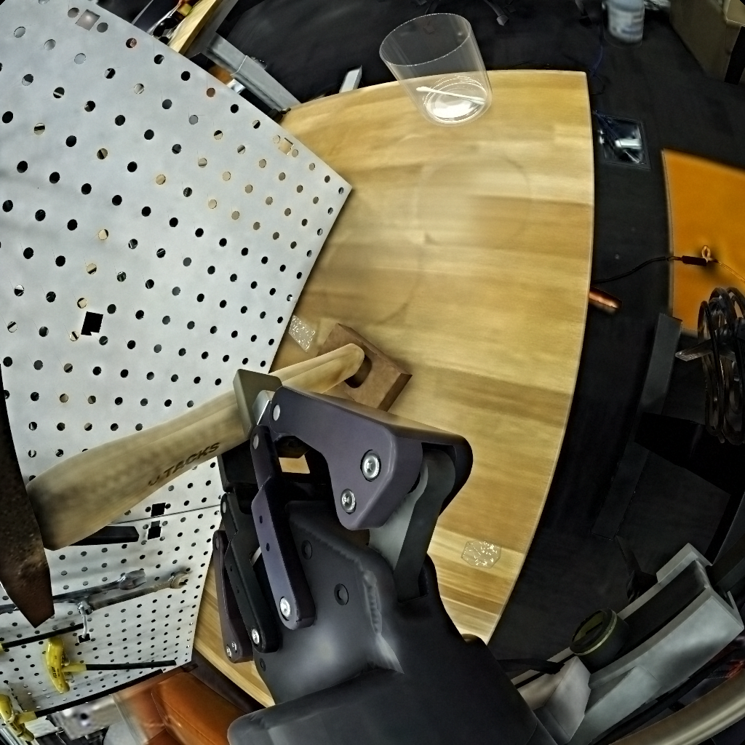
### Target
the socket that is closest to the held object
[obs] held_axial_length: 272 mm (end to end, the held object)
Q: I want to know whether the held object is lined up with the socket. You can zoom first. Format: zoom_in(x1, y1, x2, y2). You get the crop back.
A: zoom_in(250, 260, 400, 410)
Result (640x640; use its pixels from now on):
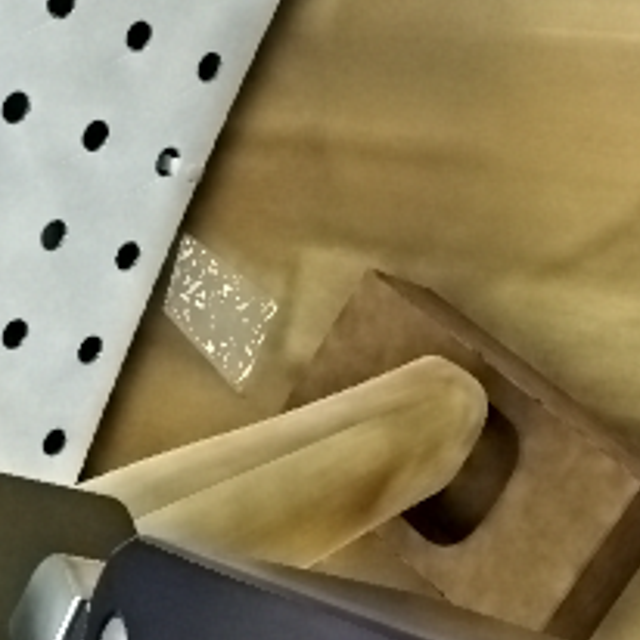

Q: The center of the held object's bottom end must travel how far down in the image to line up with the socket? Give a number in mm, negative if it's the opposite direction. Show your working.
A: Leading end at [430, 425], socket at [455, 470]
Gap along the axis ≈ 12.2 mm
Pushed straight in, it lands at [462, 431]
Its miss has a component of 39.5 px up in the image
Scale that way ≈ 5.0 px/mm
Offset = 39.5 / 5.0 = 7.9 mm
Final answer: 7.9

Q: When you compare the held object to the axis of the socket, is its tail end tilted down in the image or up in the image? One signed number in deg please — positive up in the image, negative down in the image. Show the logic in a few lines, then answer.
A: Leading end at [430, 425]
50 mm back along its center line: [326, 474]
If it were straight, that would be at [274, 394]
The difference has a component of 70.2 px down in the image
At about 6.08 px/mm, that's 70.2 / 6.08 = 11.5 mm
Its tail end leans asin(11.5 / 50) = 13° that way, so its leading end points up in the image
Final answer: -13

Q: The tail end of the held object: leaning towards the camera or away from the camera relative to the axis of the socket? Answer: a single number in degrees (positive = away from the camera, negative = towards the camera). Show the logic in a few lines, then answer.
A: Leading end at [430, 425]
50 mm back along its center line: [326, 474]
If it were straight, that would be at [274, 394]
The difference has a component of 55.4 px towards the camera
At about 4.9 px/mm, that's 55.4 / 4.9 = 11.3 mm
Its tail end leans asin(11.3 / 50) = 13° that way, so its leading end points away from the camera
Final answer: -13
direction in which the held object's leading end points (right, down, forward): [0.28, -0.19, 0.94]
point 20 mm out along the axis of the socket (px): [402, 462]
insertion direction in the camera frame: [0.46, 0.07, 0.88]
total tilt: 19°
